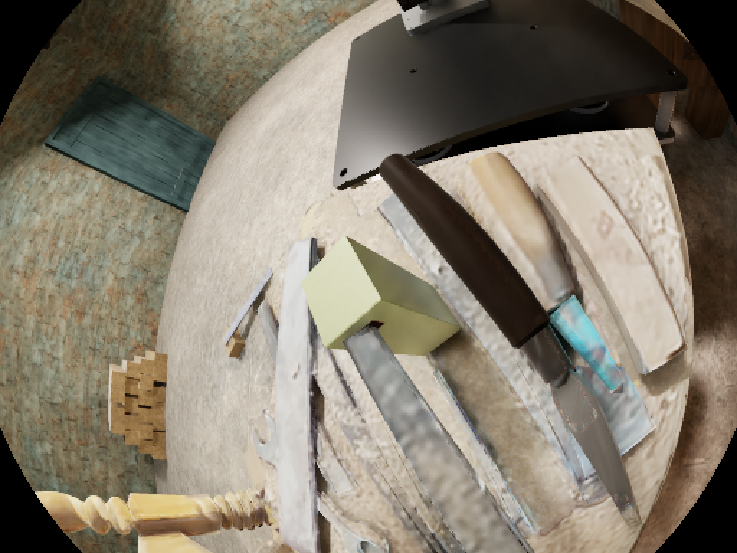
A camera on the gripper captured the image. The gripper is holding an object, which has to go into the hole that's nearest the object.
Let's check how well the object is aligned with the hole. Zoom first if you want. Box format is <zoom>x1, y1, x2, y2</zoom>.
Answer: <zoom>270, 280, 420, 430</zoom>
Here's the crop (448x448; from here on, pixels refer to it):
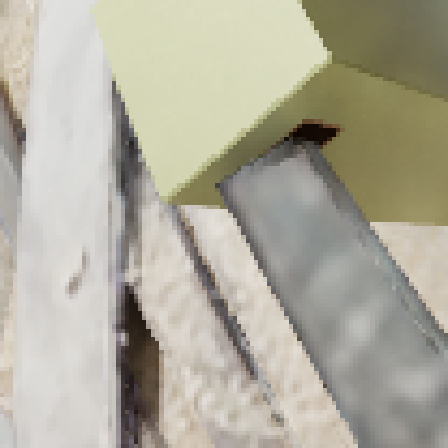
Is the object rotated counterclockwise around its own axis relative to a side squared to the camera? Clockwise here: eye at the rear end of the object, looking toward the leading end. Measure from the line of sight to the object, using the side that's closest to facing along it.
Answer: Yes
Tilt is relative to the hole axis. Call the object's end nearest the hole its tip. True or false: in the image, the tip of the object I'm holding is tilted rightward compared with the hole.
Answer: False
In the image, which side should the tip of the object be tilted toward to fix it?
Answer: Right
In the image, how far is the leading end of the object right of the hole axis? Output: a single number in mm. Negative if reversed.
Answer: -3
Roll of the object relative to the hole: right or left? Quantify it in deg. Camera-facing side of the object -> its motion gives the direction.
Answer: 10 deg right
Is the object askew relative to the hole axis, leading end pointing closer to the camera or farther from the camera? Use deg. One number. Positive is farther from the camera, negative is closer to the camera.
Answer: -2
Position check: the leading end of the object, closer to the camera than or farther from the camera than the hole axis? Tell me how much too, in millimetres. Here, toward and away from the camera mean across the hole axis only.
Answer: 4 mm closer
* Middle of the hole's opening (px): (285, 157)
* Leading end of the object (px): (263, 160)
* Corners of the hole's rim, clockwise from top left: (228, 184), (304, 121), (342, 130), (268, 189)
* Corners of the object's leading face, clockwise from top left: (213, 184), (286, 126), (312, 137), (242, 191)
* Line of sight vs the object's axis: 67 deg
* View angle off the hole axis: 65 deg
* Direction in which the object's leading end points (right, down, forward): [-0.49, -0.70, 0.53]
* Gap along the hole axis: 1 mm
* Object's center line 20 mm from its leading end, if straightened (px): (324, 284)
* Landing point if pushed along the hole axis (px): (261, 156)
